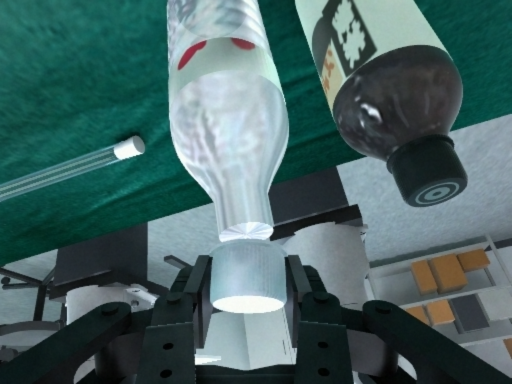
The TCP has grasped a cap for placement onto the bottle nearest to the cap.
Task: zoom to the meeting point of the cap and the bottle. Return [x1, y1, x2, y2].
[190, 190, 360, 360]
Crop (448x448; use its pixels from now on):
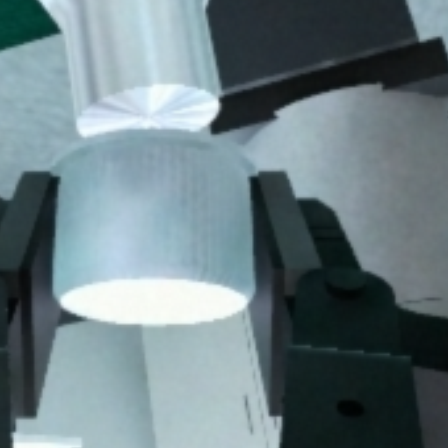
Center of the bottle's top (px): (148, 118)
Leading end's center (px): (154, 169)
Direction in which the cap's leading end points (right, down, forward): [0.00, -0.85, 0.53]
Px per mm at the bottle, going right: 5.6
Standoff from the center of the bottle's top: 11.6 mm
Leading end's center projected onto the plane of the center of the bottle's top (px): (145, 107)
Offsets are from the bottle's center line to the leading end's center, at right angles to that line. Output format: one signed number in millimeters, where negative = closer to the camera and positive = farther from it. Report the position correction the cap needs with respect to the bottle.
5.3
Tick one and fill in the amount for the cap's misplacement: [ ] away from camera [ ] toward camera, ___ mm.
Toward camera, 5.3 mm
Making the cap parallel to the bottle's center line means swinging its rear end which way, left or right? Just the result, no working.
Right
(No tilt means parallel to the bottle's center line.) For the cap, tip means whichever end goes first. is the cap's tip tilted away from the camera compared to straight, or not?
yes
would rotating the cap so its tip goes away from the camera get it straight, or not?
no
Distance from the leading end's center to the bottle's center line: 5.3 mm
